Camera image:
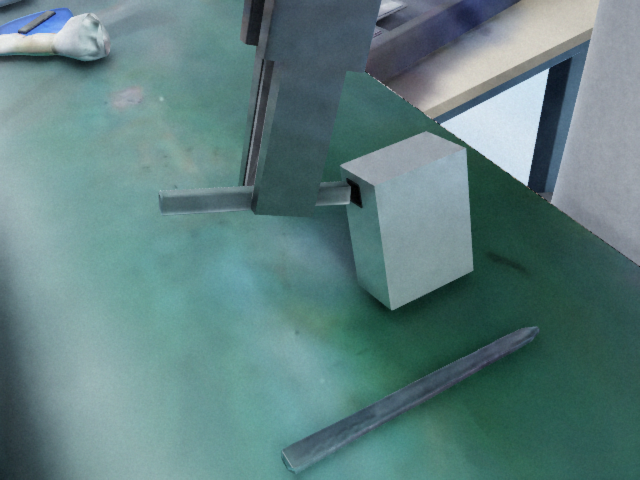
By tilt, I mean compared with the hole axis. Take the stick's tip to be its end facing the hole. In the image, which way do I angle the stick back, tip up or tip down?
Tip up

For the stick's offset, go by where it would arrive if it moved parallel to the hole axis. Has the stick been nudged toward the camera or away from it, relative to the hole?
Away from it

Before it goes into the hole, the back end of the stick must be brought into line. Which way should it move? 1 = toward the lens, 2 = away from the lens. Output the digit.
1

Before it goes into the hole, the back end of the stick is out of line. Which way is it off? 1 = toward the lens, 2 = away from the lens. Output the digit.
2

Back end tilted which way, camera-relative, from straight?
Away from the camera.

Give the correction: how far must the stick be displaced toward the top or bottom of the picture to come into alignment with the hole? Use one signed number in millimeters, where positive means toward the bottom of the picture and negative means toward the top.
+1 mm
